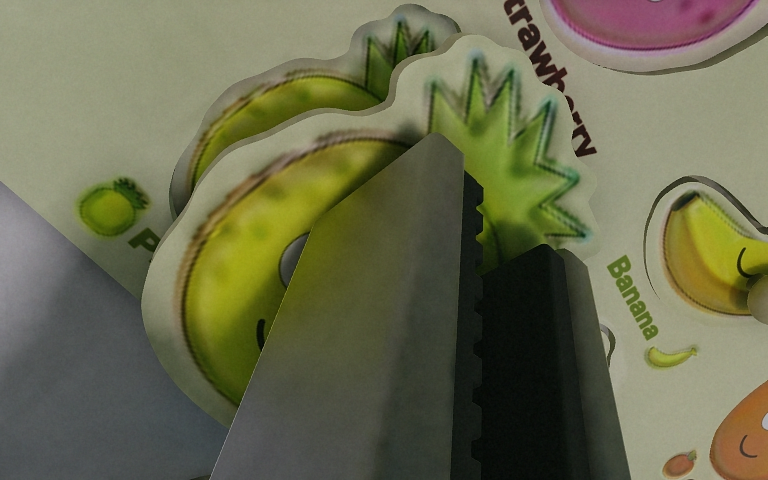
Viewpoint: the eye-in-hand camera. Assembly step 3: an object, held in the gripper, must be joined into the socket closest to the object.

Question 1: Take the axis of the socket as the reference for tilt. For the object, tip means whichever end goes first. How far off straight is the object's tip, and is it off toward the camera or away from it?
3°, away from the camera

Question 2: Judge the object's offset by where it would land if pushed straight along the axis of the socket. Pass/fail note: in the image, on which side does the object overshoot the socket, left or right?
Right

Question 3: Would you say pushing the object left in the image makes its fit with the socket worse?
No

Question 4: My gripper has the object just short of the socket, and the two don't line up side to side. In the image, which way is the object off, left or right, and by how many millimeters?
Right, 0.6 mm

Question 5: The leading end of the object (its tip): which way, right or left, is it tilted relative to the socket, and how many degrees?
Left, 5°

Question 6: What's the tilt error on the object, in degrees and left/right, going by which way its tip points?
5° left

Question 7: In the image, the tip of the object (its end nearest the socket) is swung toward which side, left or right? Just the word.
left
